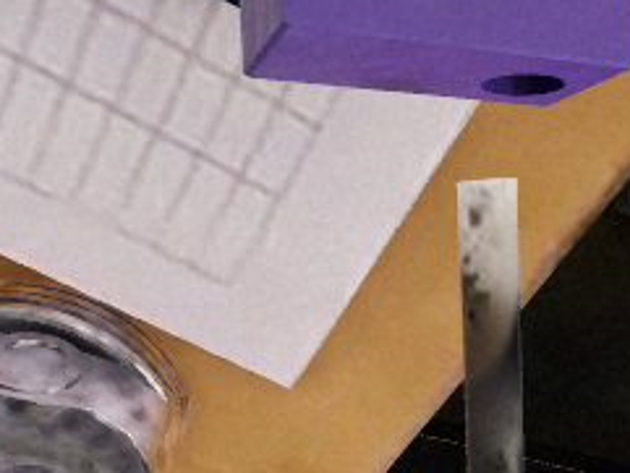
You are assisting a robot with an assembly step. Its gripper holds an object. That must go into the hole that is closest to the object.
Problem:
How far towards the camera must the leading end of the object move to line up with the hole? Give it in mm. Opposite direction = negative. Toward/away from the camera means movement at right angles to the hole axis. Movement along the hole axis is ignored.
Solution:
-2.1
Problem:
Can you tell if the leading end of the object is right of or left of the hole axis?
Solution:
Left
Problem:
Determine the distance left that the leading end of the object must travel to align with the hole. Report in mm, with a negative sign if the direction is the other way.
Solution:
-5.8
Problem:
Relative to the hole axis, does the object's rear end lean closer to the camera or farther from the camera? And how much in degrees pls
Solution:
5° farther
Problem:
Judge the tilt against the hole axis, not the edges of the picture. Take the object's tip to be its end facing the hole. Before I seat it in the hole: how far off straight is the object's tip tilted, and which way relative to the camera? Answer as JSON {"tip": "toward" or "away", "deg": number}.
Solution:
{"tip": "toward", "deg": 5}
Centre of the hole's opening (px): (523, 85)
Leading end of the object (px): (486, 179)
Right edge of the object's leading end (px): (516, 178)
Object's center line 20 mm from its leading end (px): (491, 313)
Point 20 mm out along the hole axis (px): (526, 219)
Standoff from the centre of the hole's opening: 14.1 mm
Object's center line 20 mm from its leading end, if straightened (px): (490, 313)
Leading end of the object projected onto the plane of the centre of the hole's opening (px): (484, 82)
